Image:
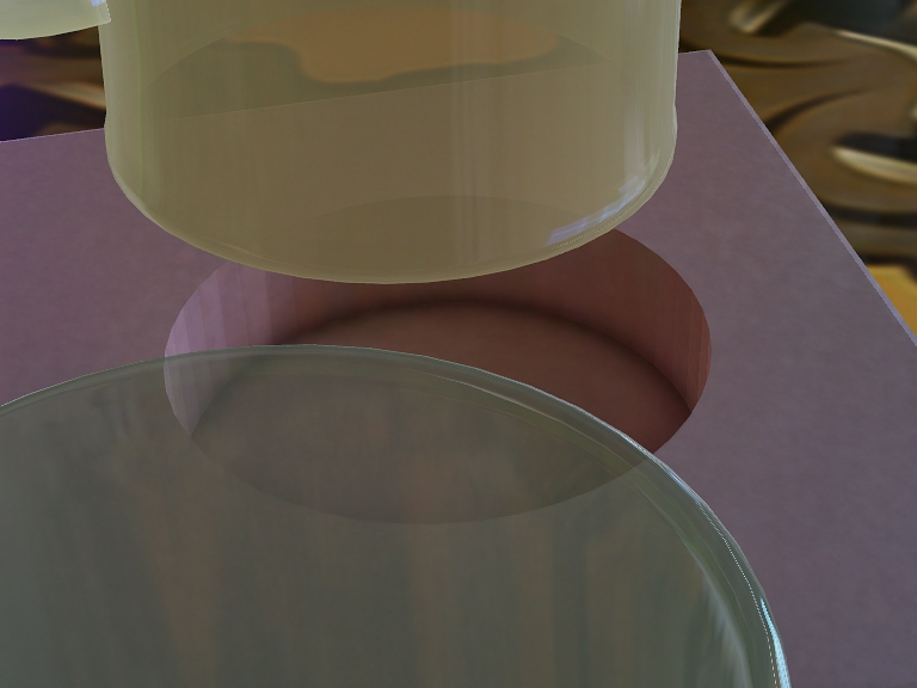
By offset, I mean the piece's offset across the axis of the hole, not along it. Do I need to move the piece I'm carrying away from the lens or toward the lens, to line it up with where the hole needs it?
I need to move it toward the lens.
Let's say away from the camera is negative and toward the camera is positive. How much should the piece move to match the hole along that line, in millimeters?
+4.9 mm
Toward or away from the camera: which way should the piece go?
Toward the camera
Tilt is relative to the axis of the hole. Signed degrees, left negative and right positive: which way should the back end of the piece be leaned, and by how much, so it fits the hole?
-2.3°
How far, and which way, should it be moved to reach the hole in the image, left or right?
4.7 mm right
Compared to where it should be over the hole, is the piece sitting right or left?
left
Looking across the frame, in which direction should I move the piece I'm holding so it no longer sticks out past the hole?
To the right.
